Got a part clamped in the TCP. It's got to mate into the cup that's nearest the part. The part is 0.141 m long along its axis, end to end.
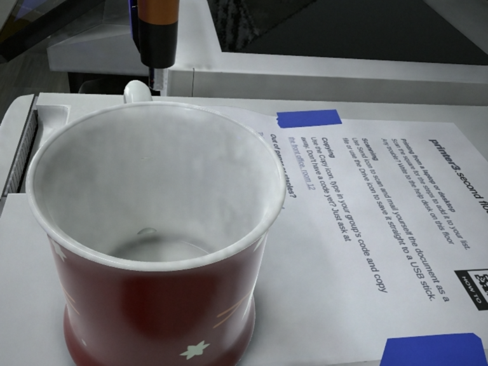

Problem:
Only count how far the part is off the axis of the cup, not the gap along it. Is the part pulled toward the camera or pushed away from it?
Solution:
pushed
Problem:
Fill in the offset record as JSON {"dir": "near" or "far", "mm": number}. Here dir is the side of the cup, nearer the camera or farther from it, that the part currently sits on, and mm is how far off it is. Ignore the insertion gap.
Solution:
{"dir": "far", "mm": 5.3}
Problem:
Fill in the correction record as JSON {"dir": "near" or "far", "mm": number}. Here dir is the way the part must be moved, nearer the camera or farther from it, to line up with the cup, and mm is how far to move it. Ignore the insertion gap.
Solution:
{"dir": "near", "mm": 5.3}
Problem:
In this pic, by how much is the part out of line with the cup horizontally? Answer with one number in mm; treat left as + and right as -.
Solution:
+1.5 mm
